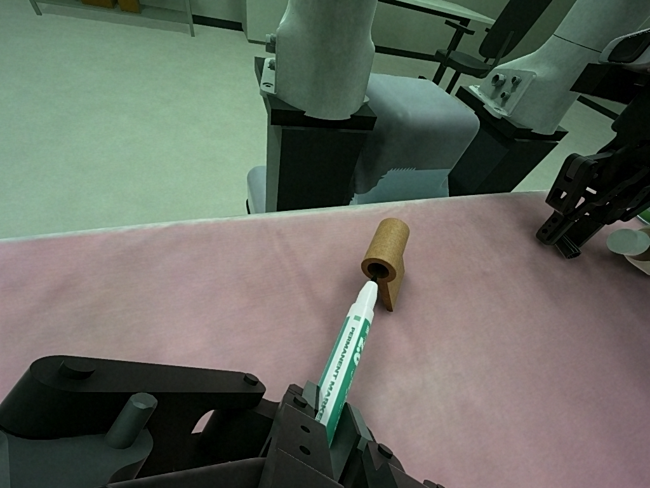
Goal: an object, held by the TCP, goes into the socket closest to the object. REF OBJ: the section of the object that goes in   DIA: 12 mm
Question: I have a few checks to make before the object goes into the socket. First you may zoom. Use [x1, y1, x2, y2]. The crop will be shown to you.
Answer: [350, 250, 450, 350]
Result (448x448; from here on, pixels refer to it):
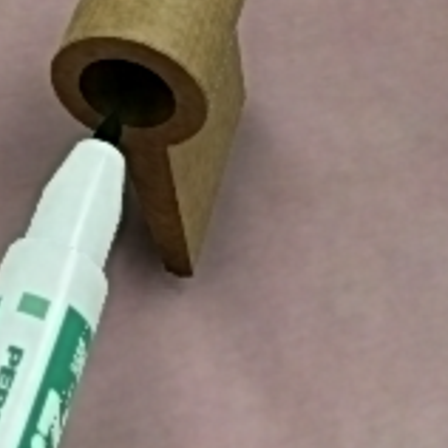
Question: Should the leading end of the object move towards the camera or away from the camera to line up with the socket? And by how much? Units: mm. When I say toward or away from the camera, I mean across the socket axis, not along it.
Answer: Towards, 3 mm
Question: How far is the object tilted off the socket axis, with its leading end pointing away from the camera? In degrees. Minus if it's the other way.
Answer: 1
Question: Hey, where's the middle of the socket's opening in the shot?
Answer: [126, 94]
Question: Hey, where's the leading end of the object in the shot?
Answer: [115, 114]
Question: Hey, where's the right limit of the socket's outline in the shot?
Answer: [174, 112]
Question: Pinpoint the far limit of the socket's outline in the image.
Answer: [115, 122]
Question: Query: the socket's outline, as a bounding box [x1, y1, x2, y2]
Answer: [78, 58, 175, 127]
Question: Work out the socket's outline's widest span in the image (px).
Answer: 102 px
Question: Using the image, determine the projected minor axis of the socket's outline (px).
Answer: 63 px
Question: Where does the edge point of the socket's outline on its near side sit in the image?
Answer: [138, 63]
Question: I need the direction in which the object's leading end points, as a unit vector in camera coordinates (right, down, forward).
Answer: [0.41, -0.65, 0.65]
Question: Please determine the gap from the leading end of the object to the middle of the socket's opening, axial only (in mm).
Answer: 2 mm
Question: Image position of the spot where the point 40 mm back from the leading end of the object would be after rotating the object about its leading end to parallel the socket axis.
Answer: [34, 322]
